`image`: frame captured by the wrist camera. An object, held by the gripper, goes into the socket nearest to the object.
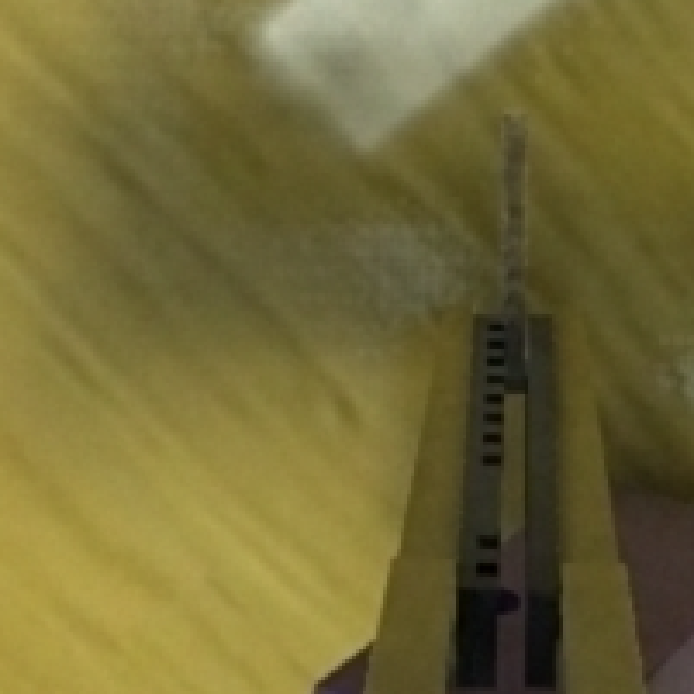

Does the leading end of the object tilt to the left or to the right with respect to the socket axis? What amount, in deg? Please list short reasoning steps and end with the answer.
Leading end at (511, 387)
30 mm back along its center line: (514, 161)
If it were straight, that would be at (531, 152)
The difference has a component of 16.6 px to the left
At about 8.59 px/mm, that's 16.6 / 8.59 = 1.9 mm
Its back end leans asin(1.9 / 30) = 4° that way, so its leading end points to the right
Answer: right, 4 degrees
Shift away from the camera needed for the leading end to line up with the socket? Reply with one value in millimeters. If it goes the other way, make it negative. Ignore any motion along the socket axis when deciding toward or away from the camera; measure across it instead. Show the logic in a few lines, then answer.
Leading end at (511, 387), socket at (496, 600)
Gap along the axis ≈ 28.0 mm
Pushed straight in, it lands at (495, 586)
Its miss has a component of 14.2 px further from the camera
Scale that way ≈ 4.03 px/mm
Offset = 14.2 / 4.03 = 3.5 mm
Answer: -3.5
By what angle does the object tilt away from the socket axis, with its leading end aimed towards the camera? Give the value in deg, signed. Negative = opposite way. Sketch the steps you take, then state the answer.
If it were straight, the object would be seen about 67° from end-on
It's seen about 60° from end-on
Its back end leans 67 - 60 = 7° nearer to the camera, so its leading end points further from the camera
Answer: -7
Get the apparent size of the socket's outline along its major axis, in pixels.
51 px
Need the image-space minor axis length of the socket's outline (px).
26 px
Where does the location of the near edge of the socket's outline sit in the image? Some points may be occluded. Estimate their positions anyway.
(495, 614)
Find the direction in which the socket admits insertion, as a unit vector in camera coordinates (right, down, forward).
[-0.07, 0.94, 0.33]
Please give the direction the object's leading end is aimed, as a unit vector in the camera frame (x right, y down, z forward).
[0.01, 0.90, 0.43]
